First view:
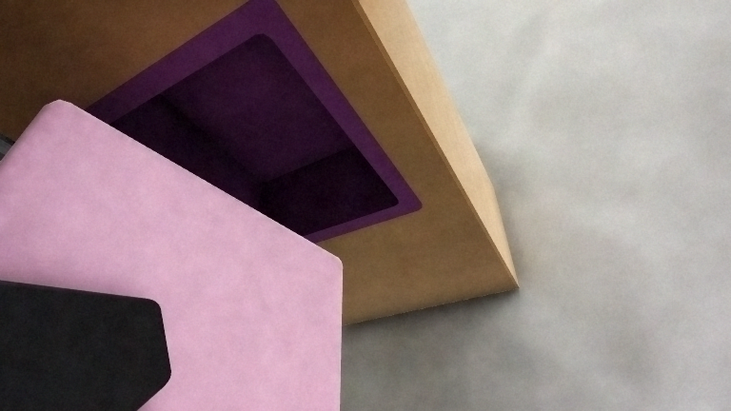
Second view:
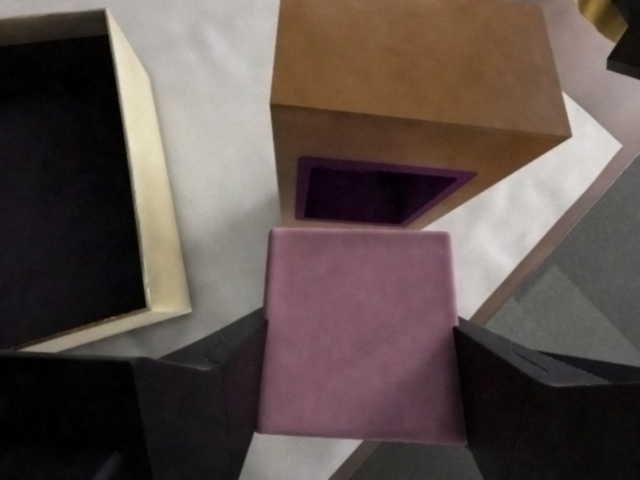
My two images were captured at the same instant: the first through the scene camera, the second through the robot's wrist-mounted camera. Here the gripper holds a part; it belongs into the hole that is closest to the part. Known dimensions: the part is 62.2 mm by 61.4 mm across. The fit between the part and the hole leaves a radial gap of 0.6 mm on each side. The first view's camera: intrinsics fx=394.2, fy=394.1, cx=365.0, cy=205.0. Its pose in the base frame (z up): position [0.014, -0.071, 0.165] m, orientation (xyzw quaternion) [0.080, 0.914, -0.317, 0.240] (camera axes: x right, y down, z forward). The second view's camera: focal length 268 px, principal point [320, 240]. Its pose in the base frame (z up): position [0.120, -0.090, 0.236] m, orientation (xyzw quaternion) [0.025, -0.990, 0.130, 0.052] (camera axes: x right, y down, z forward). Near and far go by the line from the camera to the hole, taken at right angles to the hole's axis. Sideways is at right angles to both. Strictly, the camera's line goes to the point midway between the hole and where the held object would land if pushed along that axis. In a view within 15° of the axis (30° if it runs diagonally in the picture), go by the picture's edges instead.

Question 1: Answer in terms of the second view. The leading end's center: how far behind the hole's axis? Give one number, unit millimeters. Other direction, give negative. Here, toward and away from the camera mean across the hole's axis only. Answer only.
-15.7

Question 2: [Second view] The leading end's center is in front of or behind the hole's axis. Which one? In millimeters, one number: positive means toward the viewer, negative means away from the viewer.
15.7

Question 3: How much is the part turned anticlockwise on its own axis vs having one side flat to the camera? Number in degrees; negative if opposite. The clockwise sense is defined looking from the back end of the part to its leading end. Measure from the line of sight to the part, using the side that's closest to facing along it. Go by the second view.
-4

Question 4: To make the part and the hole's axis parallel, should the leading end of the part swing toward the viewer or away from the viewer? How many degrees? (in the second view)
2° away

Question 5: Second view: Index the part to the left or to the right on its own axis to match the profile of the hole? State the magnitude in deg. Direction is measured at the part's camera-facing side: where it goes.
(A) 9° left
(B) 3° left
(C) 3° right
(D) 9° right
D

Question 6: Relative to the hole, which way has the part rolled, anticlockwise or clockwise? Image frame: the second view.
anticlockwise

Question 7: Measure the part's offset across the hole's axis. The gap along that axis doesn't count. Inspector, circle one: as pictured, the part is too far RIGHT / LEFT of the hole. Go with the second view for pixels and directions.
Left
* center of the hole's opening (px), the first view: [253, 176]
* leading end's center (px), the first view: [154, 248]
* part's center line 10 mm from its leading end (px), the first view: [140, 289]
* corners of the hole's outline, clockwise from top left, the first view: [77, 143], [264, 29], [401, 203], [247, 254]
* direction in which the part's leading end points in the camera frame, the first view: [-0.02, -0.80, 0.60]
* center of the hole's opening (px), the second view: [366, 201]
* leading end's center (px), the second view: [352, 246]
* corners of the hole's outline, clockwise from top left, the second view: [311, 164], [459, 177], [400, 224], [303, 217]
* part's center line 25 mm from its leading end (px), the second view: [351, 304]
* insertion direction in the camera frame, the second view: [0.04, -0.97, 0.26]
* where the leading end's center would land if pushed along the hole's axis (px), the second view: [352, 188]
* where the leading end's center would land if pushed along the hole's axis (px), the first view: [189, 159]

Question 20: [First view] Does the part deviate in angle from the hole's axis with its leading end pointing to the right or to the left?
left

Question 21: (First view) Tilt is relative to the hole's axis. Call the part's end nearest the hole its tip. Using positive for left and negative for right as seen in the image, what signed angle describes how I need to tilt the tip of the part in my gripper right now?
-2°

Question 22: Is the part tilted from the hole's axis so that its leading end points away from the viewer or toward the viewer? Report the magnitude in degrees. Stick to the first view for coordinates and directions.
1° toward
